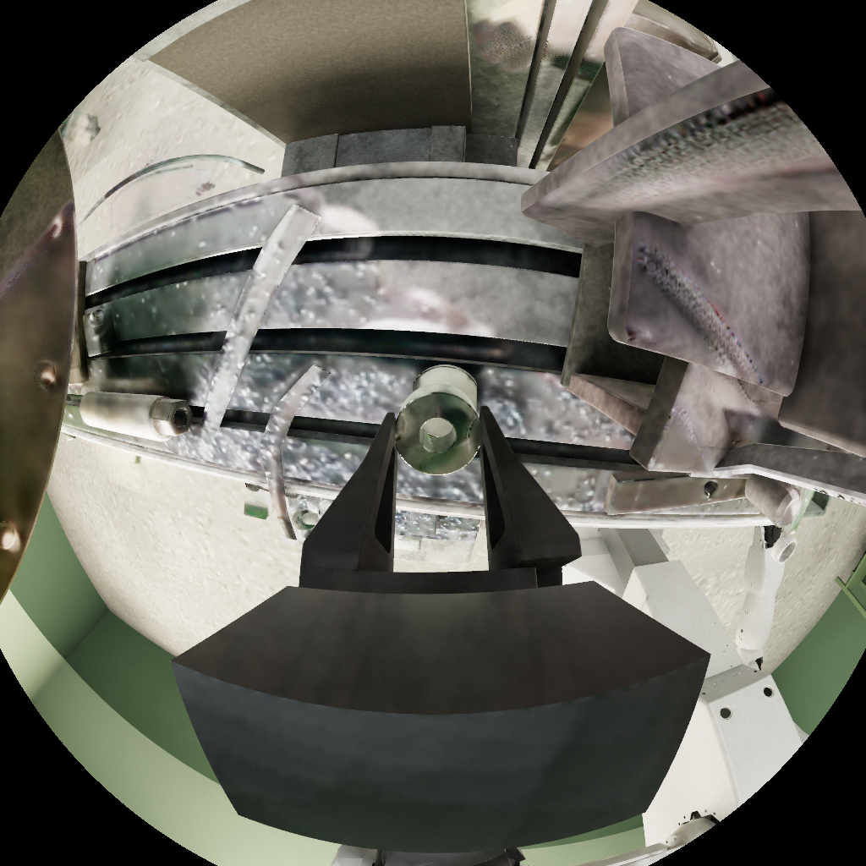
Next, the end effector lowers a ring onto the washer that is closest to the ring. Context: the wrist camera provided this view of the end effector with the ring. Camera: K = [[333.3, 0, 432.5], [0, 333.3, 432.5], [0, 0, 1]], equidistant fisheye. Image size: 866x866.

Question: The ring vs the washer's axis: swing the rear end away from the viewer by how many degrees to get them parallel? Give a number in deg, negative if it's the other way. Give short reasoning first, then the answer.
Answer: If it were straight, the ring would be seen about 20° from end-on
It's seen about 17° from end-on
Its rear end leans 20 - 17 = 3° toward the viewer, so its leading end points away from the viewer
=> 3

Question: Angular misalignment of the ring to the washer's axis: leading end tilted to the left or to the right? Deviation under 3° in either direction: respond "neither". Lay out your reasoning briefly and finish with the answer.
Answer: Leading end at [437, 422]
20 mm back along its center line: [437, 435]
If it were straight, that would be at [433, 436]
The difference has a component of 4.0 px to the right
At about 2.2 px/mm, that's 4.0 / 2.2 = 1.8 mm
Its rear end leans asin(1.8 / 20) = 5° that way, so its leading end points to the left
=> Left

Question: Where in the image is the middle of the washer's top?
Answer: [444, 403]

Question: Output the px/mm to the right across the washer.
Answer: 1.6

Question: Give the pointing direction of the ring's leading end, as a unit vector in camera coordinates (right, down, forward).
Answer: [0.02, -0.33, 0.94]

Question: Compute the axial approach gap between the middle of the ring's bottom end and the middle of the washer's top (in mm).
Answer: 36.7

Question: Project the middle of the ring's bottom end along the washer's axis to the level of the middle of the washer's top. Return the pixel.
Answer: [444, 402]

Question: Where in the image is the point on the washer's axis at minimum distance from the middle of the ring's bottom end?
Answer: [438, 422]
